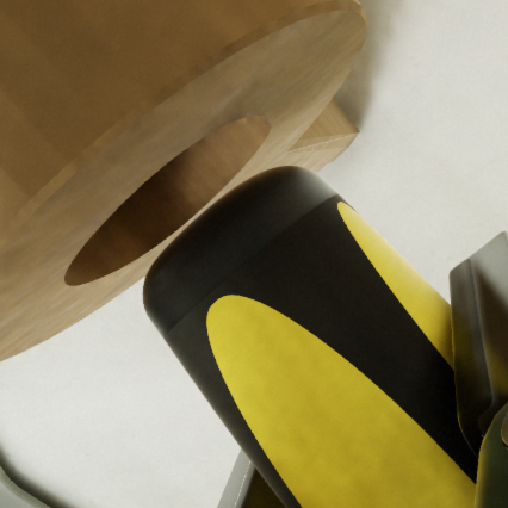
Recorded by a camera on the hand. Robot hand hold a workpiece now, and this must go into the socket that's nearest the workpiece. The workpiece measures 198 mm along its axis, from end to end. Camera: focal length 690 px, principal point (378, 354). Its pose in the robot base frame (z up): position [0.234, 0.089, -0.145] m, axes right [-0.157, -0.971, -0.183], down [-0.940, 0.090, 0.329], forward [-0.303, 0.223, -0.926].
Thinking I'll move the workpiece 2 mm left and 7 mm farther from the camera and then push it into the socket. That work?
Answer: Yes. It's already straight, so go ahead.

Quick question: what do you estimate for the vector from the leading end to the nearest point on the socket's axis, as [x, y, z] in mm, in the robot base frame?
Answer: [-2.5, 4.0, -5.4]

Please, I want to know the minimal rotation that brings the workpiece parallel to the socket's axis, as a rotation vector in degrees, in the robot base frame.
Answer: [0, 1, 1]

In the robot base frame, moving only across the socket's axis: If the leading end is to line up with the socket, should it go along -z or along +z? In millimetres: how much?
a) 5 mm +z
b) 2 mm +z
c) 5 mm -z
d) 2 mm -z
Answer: c

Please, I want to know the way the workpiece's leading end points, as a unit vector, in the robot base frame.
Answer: [0.86, 0.51, 0.01]
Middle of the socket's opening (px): (173, 202)
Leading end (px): (208, 212)
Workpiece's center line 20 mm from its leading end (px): (329, 354)
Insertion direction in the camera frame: [-0.65, -0.75, -0.14]
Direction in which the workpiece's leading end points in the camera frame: [-0.64, -0.76, -0.15]
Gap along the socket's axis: 4 mm
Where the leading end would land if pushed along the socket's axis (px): (179, 179)
